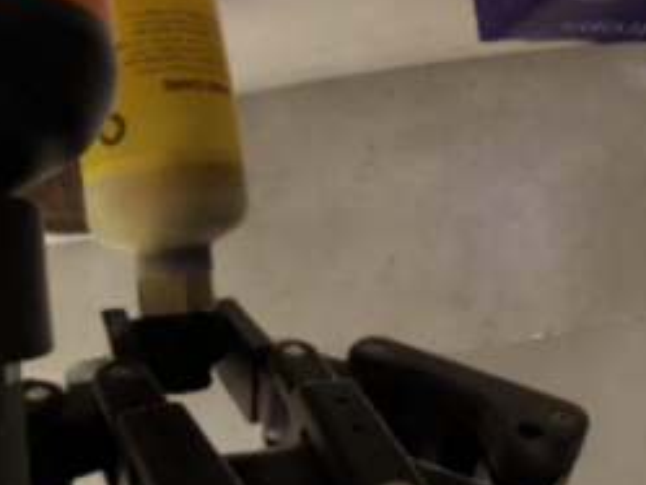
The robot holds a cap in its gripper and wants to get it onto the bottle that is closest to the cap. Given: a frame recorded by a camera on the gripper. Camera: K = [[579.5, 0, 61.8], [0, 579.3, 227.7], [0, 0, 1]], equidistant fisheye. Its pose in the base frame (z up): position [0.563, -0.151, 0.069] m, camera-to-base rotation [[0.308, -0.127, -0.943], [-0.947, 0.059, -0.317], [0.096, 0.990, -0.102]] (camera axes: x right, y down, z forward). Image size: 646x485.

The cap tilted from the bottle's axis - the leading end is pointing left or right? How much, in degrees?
0°
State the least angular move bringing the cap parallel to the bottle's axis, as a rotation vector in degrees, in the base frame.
[0, -1, 0]
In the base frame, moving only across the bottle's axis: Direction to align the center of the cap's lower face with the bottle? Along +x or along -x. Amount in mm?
1.1 mm -x
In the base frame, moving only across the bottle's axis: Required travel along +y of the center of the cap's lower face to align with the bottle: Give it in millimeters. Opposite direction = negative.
-2.5
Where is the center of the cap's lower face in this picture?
[172, 315]
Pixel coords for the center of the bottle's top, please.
[178, 311]
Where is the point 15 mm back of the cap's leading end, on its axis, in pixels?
[177, 368]
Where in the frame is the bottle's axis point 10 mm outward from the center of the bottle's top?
[181, 346]
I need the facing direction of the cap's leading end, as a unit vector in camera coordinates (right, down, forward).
[-0.09, -0.99, 0.11]
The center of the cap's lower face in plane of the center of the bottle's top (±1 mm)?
yes
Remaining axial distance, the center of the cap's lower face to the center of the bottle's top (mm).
0.8 mm
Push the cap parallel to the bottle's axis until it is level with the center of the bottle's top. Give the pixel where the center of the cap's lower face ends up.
[172, 312]
